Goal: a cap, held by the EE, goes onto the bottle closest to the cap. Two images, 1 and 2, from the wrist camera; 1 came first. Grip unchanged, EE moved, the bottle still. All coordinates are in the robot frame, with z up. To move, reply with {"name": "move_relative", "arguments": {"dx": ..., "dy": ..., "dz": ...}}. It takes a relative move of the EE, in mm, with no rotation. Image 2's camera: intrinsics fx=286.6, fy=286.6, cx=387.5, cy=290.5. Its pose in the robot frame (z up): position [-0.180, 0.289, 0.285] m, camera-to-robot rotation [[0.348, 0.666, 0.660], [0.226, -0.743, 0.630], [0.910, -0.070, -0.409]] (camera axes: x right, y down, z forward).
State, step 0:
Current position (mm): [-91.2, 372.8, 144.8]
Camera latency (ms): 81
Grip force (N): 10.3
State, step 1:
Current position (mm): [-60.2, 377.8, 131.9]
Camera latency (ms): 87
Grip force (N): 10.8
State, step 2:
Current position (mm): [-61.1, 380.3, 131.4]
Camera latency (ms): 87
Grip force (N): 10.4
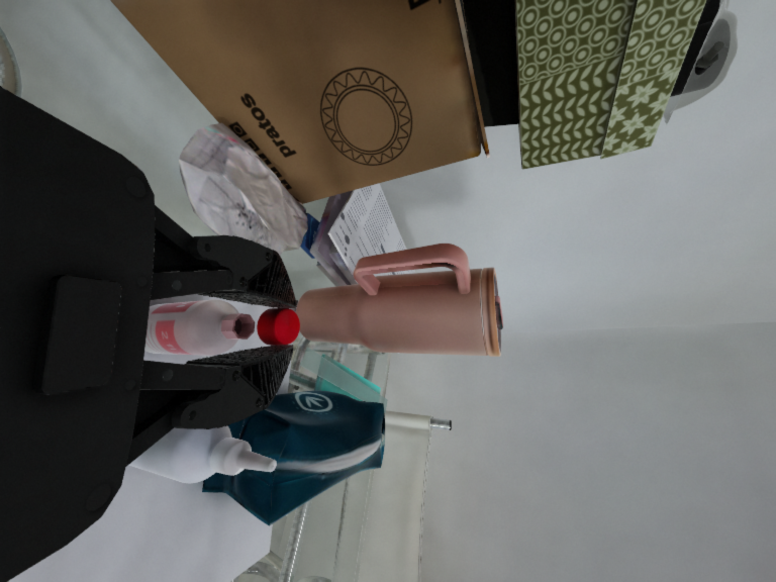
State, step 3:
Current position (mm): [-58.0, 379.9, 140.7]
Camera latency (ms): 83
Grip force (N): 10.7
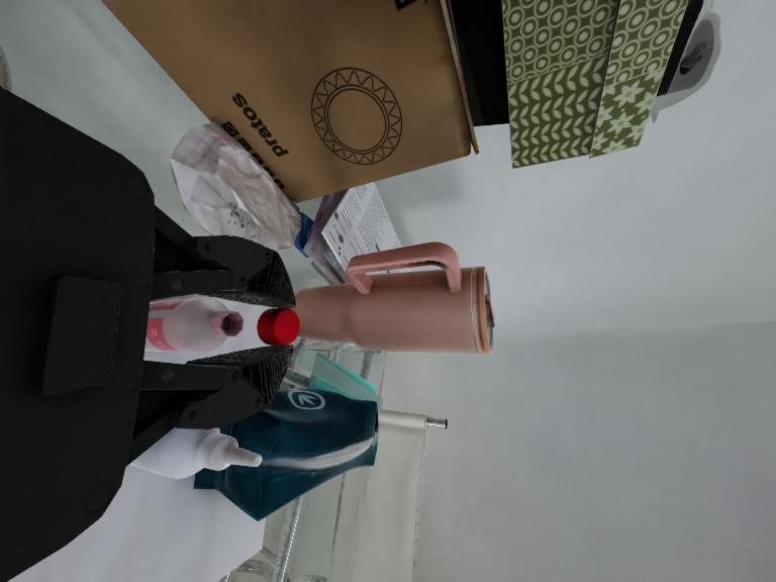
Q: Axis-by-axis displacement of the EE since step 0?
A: [33.2, 7.1, -4.1]
